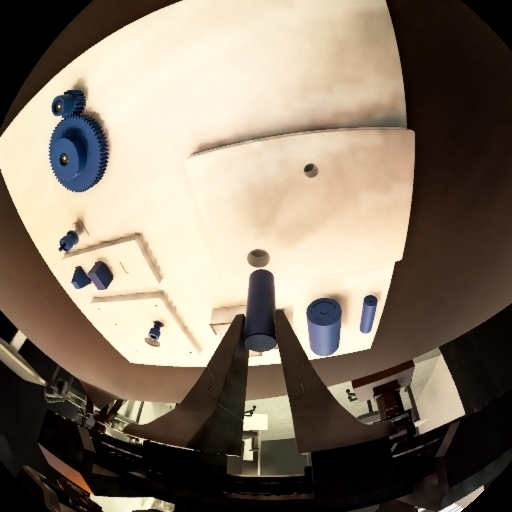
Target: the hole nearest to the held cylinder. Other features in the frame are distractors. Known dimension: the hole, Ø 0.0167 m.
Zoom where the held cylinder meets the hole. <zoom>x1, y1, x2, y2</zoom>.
<zoom>210, 240, 360, 390</zoom>
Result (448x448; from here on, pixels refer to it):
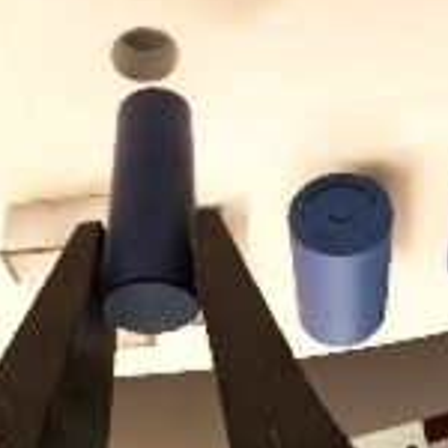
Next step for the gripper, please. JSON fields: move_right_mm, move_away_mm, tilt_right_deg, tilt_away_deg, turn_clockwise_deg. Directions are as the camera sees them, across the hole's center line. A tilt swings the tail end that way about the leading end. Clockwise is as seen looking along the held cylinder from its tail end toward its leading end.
{"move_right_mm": -2.4, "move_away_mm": 3.5, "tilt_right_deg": 0, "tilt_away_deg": 2, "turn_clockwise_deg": 0}
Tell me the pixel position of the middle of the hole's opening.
(144, 55)
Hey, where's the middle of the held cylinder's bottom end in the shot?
(154, 115)
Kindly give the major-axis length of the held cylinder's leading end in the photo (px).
76 px
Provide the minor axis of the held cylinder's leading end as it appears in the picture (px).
58 px
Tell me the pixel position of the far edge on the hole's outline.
(144, 82)
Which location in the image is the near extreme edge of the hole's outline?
(145, 27)
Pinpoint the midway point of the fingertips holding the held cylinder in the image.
(147, 232)
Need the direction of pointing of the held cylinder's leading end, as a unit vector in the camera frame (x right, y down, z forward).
[0.03, -0.55, 0.83]
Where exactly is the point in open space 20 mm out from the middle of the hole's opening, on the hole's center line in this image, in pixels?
(143, 109)
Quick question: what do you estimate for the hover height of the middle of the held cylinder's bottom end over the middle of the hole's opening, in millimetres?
26.2 mm
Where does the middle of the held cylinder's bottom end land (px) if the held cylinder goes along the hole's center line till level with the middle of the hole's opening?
(154, 44)
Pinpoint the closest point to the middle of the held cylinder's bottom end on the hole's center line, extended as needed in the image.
(143, 127)
